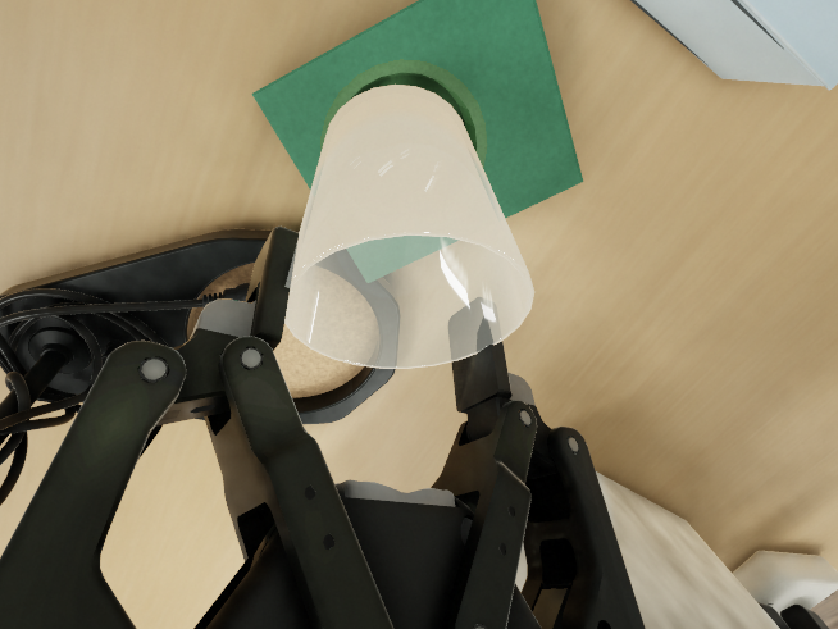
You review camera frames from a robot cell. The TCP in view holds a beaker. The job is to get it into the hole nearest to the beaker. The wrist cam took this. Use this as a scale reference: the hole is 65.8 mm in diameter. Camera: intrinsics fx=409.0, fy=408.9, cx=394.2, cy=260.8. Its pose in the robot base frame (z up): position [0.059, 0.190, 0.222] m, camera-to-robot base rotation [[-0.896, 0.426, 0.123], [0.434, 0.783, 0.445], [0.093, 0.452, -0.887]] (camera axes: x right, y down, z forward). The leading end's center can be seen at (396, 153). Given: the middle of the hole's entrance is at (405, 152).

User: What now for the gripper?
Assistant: Tilt the beaker's tail end 2.5 deg right and 23.6 deg up in the image, pivoting on its leading end. Move the beaker 5.4 mm right and 2.7 mm down in the image. Then push it straight in.
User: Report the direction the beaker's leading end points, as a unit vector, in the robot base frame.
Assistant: [-0.21, -0.34, -0.92]
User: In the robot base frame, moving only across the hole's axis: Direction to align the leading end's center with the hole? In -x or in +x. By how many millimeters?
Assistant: -x, 3.7 mm
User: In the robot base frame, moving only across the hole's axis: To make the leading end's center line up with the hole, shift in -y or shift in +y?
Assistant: +y
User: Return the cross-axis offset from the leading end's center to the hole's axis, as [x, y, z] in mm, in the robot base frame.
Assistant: [-3.7, 4.8, 0.0]
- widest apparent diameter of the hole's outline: 150 px
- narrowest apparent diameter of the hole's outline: 144 px
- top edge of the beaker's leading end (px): (397, 83)
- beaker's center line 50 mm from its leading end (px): (402, 240)
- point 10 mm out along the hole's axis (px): (407, 157)
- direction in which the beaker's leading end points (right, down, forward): [-0.04, -0.77, 0.63]
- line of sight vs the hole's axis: 13.9 deg
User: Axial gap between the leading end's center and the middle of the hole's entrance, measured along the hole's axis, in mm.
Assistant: Hard to tell when looking along the axis: roughly 4 to 24 mm. A side view would help.
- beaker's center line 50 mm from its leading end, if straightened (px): (411, 187)
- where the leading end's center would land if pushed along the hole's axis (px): (393, 146)
